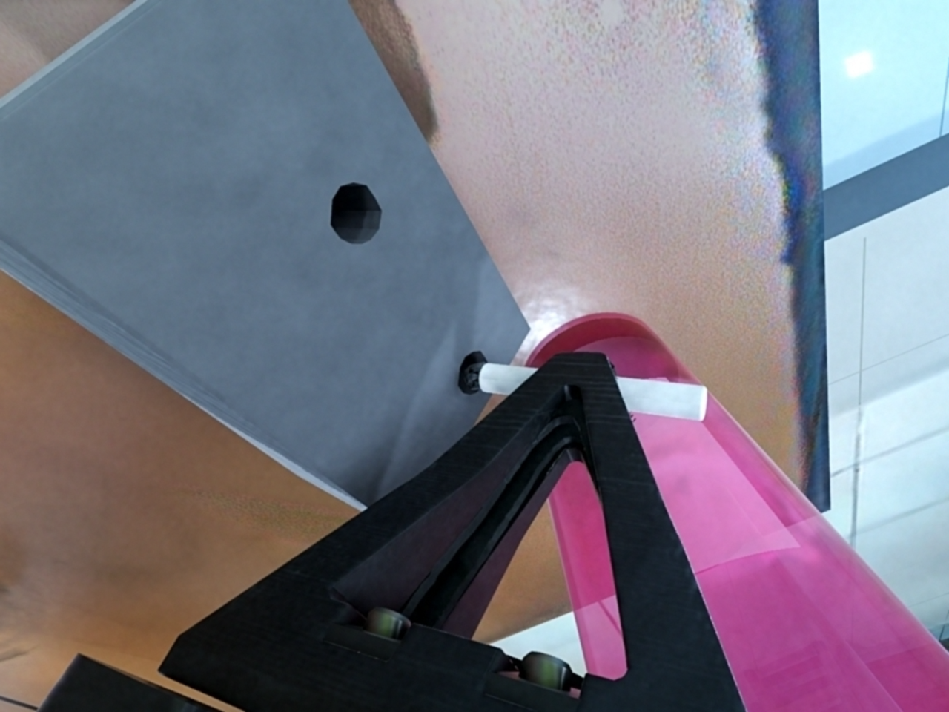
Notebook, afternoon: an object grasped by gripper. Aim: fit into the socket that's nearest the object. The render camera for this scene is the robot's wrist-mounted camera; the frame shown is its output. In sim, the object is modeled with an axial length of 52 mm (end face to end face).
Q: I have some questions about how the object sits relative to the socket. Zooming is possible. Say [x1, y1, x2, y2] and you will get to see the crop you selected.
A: [390, 330, 530, 470]
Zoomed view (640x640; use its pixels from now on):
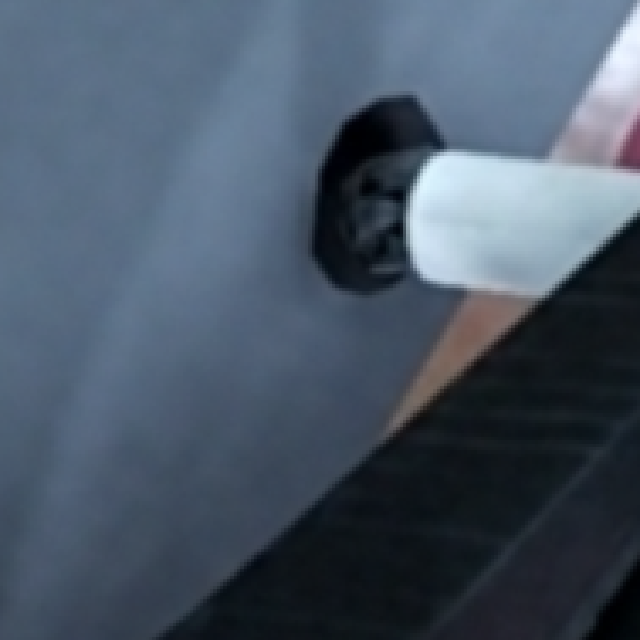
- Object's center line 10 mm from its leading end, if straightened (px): (496, 241)
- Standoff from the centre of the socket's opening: 1.5 mm
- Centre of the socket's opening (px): (382, 200)
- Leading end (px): (343, 201)
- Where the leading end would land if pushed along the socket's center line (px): (320, 196)
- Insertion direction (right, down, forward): [-0.76, -0.17, 0.63]
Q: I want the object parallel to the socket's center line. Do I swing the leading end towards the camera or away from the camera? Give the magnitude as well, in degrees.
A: 10° away
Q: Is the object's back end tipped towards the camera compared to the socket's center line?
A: No
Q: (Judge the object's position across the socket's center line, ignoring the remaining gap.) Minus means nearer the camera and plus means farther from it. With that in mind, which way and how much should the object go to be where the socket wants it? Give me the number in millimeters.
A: +5.1 mm
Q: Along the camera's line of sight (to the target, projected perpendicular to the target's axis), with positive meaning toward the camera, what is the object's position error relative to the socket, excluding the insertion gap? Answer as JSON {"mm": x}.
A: {"mm": 5.1}
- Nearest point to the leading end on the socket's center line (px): (405, 206)
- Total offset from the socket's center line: 5.1 mm
